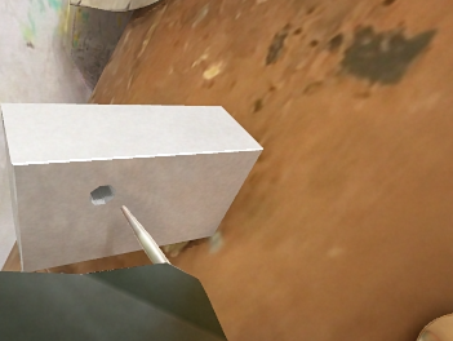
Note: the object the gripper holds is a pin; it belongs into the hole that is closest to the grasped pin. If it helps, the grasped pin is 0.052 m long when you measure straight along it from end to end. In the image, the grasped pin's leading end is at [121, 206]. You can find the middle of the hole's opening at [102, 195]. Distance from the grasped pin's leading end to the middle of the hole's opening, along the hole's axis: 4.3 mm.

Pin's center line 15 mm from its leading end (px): [145, 240]
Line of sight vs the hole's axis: 48°
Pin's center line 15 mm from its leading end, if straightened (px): [136, 239]
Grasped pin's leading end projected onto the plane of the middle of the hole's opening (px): [117, 197]
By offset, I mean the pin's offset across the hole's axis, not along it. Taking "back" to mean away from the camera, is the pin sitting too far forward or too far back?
too far back
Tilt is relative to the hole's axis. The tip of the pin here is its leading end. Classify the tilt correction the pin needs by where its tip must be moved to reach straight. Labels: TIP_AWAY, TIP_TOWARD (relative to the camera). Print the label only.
TIP_AWAY
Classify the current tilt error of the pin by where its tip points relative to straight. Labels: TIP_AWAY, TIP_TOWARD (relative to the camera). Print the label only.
TIP_TOWARD
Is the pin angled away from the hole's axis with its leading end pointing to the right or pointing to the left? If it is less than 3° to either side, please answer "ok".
Left
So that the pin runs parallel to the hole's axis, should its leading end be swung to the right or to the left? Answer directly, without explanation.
Right
